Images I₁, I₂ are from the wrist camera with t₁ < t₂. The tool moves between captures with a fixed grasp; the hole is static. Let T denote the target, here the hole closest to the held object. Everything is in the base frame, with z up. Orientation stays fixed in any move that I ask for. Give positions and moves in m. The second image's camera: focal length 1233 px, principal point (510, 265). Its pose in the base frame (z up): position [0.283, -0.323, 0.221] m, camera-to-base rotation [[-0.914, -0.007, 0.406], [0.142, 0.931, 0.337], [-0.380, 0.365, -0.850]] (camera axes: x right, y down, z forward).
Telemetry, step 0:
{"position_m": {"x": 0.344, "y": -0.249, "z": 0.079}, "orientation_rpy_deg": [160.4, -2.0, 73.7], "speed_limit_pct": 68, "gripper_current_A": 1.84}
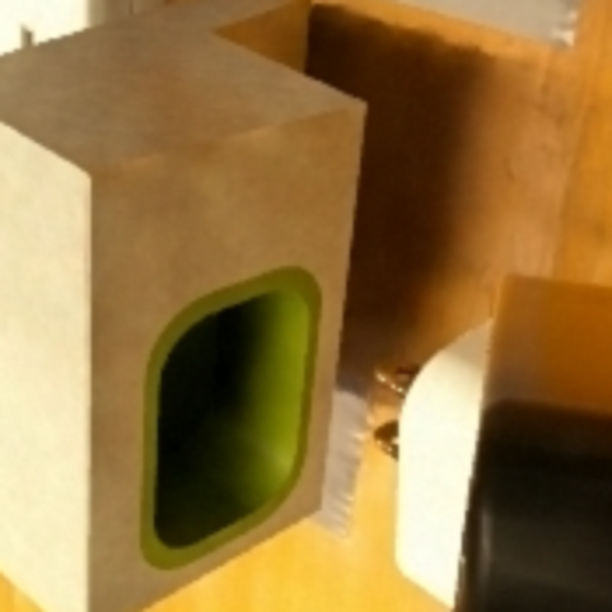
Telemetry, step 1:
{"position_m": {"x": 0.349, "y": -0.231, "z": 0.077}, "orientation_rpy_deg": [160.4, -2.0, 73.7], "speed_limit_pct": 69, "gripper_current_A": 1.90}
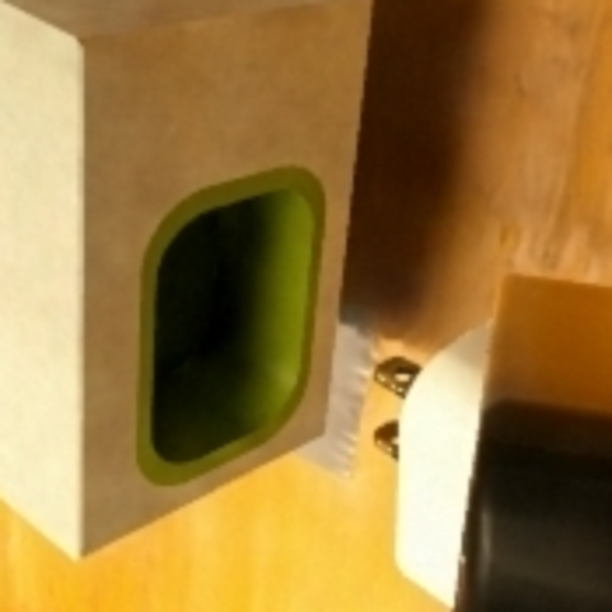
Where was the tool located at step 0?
{"x": 0.344, "y": -0.249, "z": 0.079}
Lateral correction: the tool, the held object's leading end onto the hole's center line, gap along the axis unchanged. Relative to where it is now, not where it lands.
{"x": 0.001, "y": -0.001, "z": 0.005}
